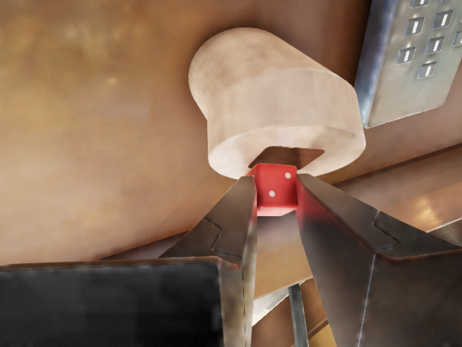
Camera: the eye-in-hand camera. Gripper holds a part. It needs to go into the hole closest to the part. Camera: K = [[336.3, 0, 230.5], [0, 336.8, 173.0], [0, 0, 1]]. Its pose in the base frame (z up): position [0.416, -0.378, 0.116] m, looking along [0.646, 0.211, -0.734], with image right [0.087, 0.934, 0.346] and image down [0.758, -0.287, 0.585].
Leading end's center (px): (268, 169)
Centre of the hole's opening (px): (284, 159)
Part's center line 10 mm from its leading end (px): (271, 199)
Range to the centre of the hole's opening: 10.5 cm
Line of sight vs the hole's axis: 69.9 deg
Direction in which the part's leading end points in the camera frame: [-0.05, -0.95, 0.31]
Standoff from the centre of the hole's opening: 1 mm
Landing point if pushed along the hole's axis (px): (268, 167)
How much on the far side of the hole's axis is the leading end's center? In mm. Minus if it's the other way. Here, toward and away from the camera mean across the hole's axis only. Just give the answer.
6
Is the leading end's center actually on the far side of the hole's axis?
Yes
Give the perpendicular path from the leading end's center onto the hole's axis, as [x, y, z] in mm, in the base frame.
[-5.7, 3.3, 4.9]
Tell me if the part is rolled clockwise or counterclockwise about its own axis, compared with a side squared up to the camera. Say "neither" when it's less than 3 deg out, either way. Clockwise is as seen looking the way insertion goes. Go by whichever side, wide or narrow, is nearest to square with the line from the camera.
Clockwise
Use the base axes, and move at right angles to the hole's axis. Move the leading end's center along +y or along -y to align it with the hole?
+y
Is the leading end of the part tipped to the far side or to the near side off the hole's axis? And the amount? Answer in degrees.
Near side, 0.3 deg
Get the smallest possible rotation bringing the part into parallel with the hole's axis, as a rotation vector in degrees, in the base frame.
[0, 0, 0]
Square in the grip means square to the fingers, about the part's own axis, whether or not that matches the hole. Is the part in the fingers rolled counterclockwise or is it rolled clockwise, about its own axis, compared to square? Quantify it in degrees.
Clockwise, 19.8 deg
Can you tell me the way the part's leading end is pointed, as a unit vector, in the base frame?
[-0.52, 0.29, -0.80]
